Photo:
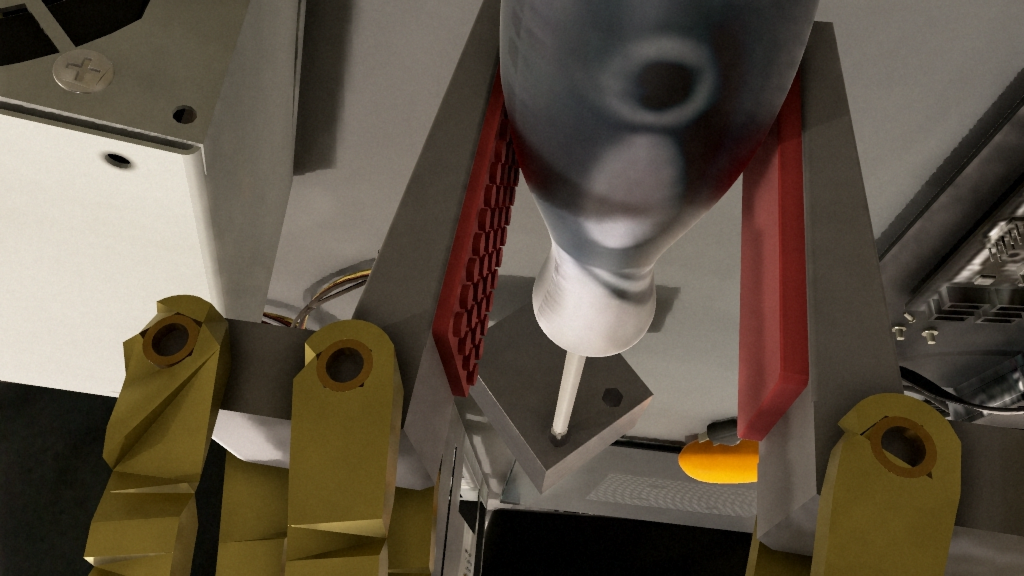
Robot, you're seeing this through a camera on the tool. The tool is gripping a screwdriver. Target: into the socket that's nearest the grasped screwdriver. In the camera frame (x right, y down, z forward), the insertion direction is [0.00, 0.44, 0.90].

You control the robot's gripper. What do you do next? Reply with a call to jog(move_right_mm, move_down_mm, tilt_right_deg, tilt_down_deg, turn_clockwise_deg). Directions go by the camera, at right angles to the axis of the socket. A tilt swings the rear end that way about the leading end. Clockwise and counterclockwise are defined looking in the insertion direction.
jog(0.5, -0.1, 0, 0, 0)

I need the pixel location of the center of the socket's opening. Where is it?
[559, 435]

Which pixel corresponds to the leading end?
[557, 434]

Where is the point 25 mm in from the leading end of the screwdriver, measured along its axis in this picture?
[561, 417]

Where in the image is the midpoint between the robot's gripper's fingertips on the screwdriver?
[643, 77]

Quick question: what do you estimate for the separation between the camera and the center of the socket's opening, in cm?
29.0 cm

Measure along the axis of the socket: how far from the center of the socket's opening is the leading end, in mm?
Hard to tell when looking along the axis: about 0 to 7 mm. A look from the side would settle it.

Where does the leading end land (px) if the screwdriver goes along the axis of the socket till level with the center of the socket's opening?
[557, 435]
